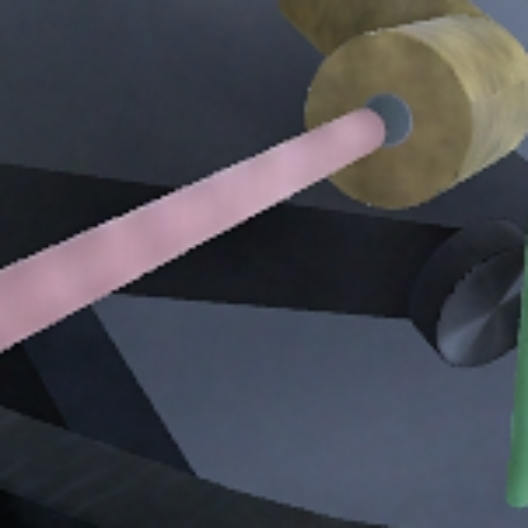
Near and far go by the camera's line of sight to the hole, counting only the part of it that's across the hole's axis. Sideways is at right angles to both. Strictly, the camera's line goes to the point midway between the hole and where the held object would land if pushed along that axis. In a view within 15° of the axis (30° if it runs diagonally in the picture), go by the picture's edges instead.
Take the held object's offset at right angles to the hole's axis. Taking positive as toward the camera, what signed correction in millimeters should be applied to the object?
+3 mm
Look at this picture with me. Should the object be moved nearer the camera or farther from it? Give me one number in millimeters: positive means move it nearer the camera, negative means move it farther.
+3 mm
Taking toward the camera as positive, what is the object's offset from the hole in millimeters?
-3 mm
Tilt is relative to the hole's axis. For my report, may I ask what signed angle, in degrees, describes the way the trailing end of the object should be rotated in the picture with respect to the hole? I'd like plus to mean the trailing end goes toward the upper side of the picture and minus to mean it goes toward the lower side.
+2°
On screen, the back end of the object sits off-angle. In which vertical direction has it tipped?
Down
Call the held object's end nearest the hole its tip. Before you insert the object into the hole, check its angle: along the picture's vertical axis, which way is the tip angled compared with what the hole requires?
Up
